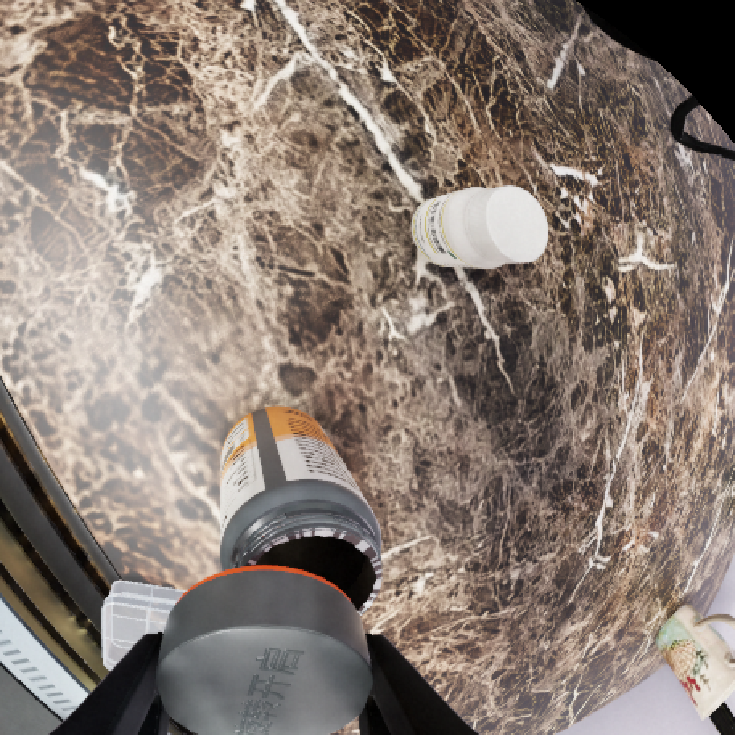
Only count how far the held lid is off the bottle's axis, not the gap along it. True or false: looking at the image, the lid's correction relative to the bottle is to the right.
True
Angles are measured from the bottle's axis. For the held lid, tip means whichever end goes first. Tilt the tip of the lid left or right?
Left
